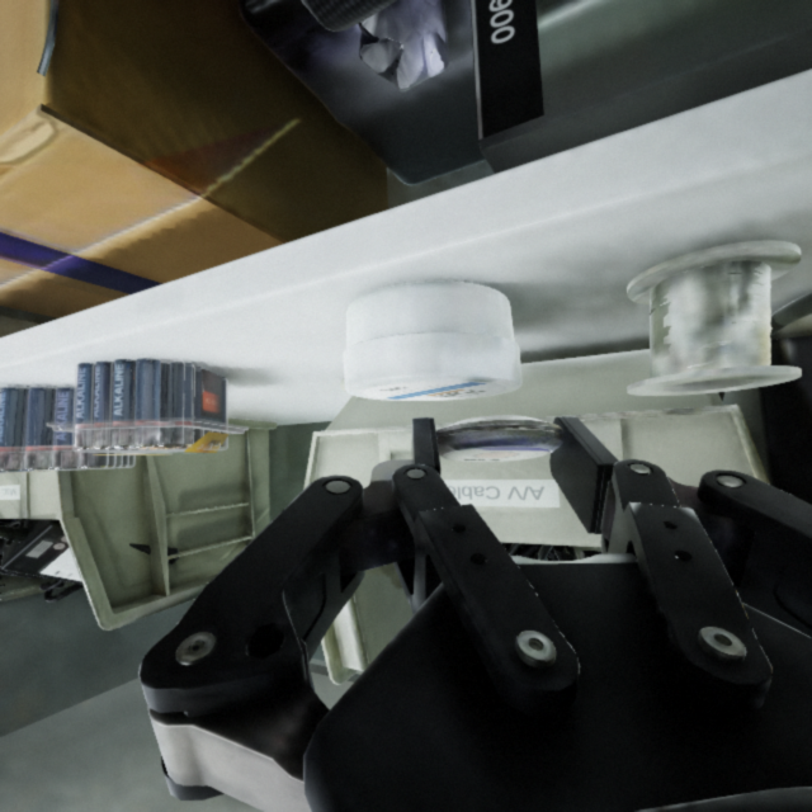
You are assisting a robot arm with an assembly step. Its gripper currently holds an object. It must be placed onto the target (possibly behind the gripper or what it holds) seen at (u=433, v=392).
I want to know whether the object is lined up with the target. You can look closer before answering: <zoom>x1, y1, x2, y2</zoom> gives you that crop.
<zoom>340, 200, 790, 650</zoom>
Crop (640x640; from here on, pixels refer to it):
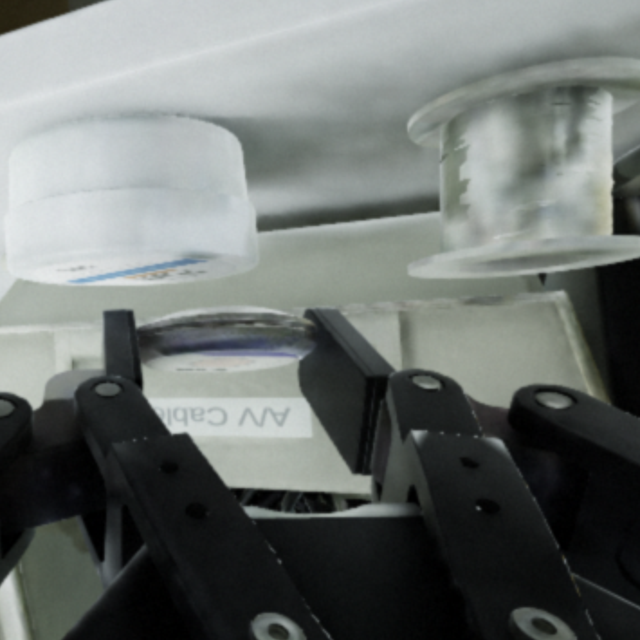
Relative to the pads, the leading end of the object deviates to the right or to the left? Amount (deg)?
0°
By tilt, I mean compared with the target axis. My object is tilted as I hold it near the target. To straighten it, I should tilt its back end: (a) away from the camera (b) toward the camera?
a
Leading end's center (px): (218, 317)
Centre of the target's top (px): (133, 273)
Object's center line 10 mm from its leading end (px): (221, 360)
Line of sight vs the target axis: 82°
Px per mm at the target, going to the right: 4.2
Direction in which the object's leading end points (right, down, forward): [-0.02, -0.97, 0.25]
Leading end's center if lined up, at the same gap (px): (135, 320)
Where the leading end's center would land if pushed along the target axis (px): (216, 270)
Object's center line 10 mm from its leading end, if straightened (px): (221, 360)
